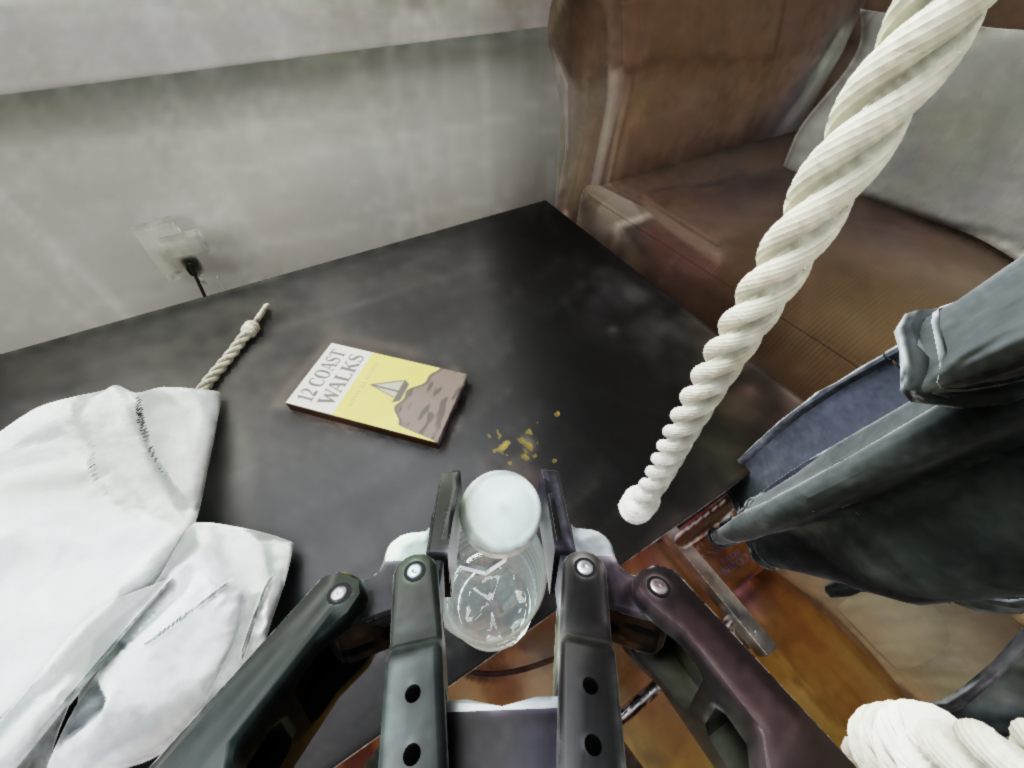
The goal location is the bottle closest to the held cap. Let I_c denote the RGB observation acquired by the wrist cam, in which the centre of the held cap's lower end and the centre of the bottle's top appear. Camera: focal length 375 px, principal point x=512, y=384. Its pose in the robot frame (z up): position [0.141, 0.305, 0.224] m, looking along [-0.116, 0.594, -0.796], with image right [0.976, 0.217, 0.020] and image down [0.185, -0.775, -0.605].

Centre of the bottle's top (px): x=480, y=537
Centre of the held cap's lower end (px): x=500, y=516
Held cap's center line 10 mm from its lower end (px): x=500, y=510
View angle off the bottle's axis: 15°
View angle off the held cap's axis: 13°
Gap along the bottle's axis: 7 mm
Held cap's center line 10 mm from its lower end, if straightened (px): x=500, y=507
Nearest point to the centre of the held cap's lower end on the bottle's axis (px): x=479, y=531
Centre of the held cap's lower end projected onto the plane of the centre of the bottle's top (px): x=500, y=522
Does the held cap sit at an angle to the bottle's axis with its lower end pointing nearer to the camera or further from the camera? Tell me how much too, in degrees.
5° further
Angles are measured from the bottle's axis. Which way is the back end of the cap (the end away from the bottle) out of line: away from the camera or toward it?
Toward it
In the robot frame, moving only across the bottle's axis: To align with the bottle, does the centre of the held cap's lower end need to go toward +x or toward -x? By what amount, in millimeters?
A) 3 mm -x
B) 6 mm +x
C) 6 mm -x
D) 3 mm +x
C
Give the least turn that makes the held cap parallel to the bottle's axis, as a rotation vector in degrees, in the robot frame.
[-5, -1, 0]
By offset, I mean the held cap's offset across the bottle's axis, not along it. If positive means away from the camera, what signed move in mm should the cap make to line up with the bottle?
-5 mm
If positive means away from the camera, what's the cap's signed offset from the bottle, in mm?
+5 mm
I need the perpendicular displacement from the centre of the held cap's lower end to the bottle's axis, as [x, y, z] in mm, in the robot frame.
[-6.2, -7.1, 0.0]
